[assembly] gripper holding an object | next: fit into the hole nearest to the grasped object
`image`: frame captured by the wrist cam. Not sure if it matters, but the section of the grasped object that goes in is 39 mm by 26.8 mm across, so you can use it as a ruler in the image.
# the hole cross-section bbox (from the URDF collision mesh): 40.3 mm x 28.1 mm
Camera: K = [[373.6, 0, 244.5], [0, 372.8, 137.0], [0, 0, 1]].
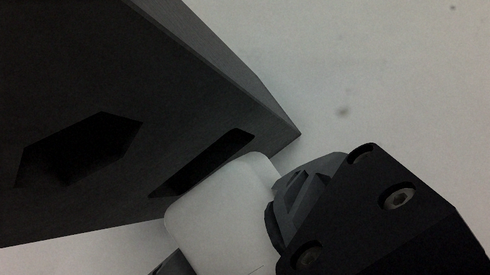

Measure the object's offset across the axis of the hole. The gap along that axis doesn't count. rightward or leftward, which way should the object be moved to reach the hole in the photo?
rightward
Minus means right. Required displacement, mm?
-0.9 mm
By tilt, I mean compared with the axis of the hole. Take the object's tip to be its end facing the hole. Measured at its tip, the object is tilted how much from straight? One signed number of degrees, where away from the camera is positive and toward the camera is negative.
-10°
